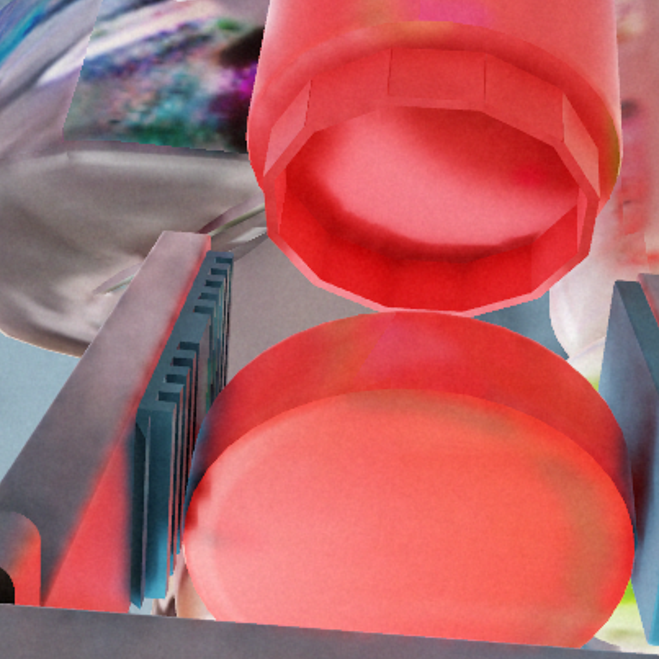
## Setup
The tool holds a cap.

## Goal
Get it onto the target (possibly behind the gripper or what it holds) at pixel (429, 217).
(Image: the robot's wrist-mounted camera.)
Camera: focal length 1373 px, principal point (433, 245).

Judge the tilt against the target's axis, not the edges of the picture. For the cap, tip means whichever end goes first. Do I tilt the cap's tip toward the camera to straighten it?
Yes.
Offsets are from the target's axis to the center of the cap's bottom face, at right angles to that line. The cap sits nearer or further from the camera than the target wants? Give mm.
Further, 5.0 mm.
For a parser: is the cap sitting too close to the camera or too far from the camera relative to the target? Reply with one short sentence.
It is too far from the camera.
